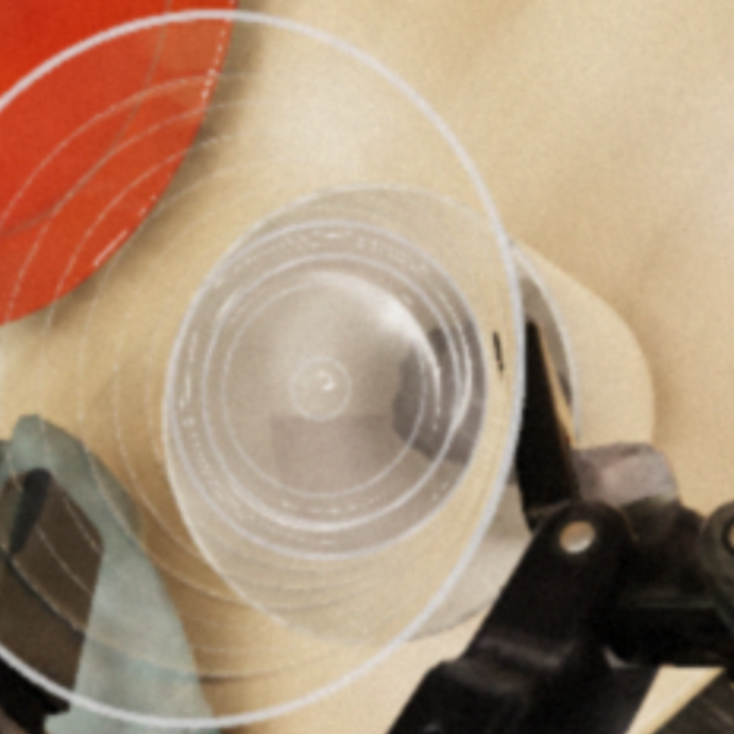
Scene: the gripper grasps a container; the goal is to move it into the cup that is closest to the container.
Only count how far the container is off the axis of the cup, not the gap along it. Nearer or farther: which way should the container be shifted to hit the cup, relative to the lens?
Farther
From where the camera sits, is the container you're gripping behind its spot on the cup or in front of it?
In front
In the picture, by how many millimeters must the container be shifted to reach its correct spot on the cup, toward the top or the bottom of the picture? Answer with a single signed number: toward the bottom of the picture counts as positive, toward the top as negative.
+4 mm
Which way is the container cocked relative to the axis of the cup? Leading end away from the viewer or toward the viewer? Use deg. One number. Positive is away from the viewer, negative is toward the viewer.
+8
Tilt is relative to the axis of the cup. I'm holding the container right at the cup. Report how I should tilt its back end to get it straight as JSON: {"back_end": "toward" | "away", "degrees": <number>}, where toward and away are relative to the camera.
{"back_end": "away", "degrees": 8}
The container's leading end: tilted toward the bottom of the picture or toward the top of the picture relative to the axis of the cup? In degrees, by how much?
down, 2 degrees
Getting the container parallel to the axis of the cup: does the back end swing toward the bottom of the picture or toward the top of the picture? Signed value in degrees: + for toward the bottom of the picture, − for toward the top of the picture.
+2
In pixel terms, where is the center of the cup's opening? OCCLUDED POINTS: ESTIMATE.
(351, 413)
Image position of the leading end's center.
(327, 390)
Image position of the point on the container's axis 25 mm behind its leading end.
(275, 381)
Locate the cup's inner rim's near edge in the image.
(573, 415)
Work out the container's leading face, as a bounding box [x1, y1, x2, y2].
[182, 230, 487, 553]
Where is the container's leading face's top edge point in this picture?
(332, 230)
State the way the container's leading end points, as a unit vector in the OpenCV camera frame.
[0.37, 0.19, 0.91]
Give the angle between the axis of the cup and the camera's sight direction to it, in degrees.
27 degrees
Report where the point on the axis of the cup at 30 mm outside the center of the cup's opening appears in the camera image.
(277, 413)
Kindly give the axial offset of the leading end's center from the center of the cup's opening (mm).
25 mm
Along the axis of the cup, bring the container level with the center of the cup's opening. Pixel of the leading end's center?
(384, 393)
